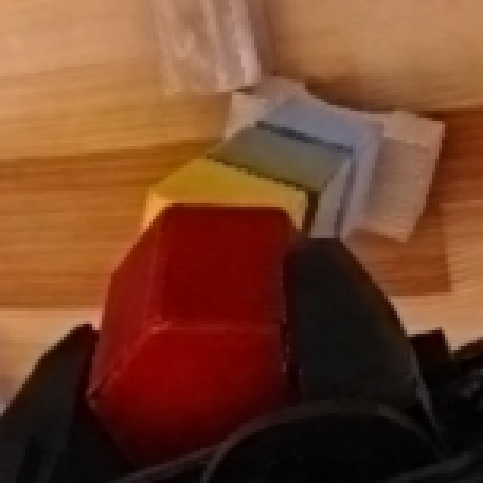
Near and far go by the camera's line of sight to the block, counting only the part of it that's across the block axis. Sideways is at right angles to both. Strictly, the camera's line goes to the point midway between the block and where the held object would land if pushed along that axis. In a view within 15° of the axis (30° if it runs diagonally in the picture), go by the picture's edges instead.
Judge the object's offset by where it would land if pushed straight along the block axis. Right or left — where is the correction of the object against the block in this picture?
Left
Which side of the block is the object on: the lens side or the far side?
the lens side
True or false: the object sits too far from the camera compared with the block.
False
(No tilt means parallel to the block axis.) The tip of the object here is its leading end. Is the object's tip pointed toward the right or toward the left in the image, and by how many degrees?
Toward the left, 20°
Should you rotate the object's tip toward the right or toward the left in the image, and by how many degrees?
Toward the right, 20°
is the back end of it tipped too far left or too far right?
right
